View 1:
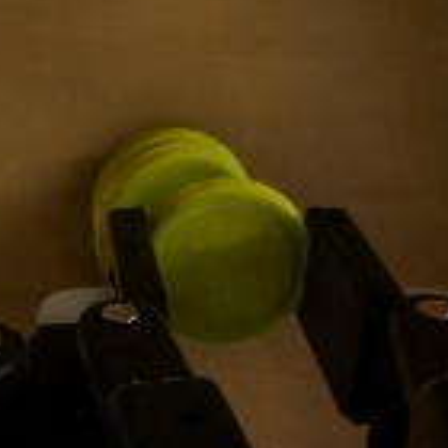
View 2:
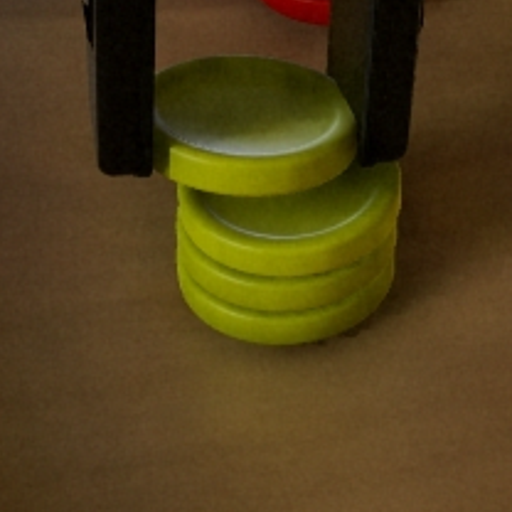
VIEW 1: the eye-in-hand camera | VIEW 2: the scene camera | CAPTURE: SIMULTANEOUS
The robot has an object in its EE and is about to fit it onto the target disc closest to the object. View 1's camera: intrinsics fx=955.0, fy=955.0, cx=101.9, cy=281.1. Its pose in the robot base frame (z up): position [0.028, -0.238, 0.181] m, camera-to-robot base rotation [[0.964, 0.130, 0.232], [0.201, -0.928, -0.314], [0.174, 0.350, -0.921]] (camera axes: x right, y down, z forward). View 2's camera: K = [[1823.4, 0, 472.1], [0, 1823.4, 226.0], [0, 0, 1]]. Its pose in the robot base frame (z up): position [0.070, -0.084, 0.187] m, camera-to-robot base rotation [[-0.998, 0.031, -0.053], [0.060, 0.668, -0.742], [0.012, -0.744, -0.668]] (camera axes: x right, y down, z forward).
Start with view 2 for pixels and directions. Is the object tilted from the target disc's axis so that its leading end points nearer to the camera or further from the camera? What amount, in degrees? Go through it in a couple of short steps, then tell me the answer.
Leading end at (245, 140)
10 mm back along its center line: (248, 77)
If it were straight, that would be at (240, 83)
The difference has a component of 6.8 px further from the camera
At about 4.42 px/mm, that's 6.8 / 4.42 = 1.5 mm
Its back end leans asin(1.5 / 10) = 9° that way, so its leading end points nearer to the camera
Answer: 9° nearer

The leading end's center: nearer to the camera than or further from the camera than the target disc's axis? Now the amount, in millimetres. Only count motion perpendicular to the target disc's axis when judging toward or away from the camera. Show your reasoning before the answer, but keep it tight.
View 2: leading end at (245, 140), target disc at (289, 174)
View 1: leading end at (220, 256), target disc at (183, 237)
Let g be the gap along the axis, d the offset away from view 2's camera, and s the offset to the right in view 2
s ≈ -5.8 mm
In view 2 it looks 5.3 mm out along the axis: 0.76 g + 0.65 d + 0.01 s = 5.3
In view 1 it looks 3.1 mm across the axis (right is positive): -0.72 d - 0.69 s = 3.1
Solving: g = 6.0 mm, d = 1.3 mm
Answer: 1.3 mm further

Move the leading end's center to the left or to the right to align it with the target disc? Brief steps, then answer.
Leading end at (245, 140), target disc at (289, 174)
Gap along the axis ≈ 5.9 mm
Pushed straight on, it lands at (248, 172)
Its miss has a component of 40.7 px to the left
Scale that way ≈ 7.06 px/mm
Offset = 40.7 / 7.06 = 5.8 mm
Answer: Right

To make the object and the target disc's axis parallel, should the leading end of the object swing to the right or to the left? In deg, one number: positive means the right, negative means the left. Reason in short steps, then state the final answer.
Leading end at (245, 140)
10 mm back along its center line: (248, 77)
If it were straight, that would be at (240, 83)
The difference has a component of 8.6 px to the right
At about 7.34 px/mm, that's 8.6 / 7.34 = 1.2 mm
Its back end leans asin(1.2 / 10) = 7° that way, so its leading end points to the left
Answer: 7
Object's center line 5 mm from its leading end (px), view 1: (224, 269)
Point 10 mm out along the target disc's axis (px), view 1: (197, 255)
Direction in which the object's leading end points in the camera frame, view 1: [-0.04, -0.48, 0.88]
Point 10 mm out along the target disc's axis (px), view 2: (285, 119)
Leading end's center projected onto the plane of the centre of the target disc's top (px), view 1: (211, 246)

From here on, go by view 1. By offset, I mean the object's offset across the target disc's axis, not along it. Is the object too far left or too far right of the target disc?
right

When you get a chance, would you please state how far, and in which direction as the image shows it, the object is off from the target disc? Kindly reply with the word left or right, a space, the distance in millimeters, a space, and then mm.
right 5.5 mm

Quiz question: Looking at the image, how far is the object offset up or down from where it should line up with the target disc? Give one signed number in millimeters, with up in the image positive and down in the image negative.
-2.0 mm

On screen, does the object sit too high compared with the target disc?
No
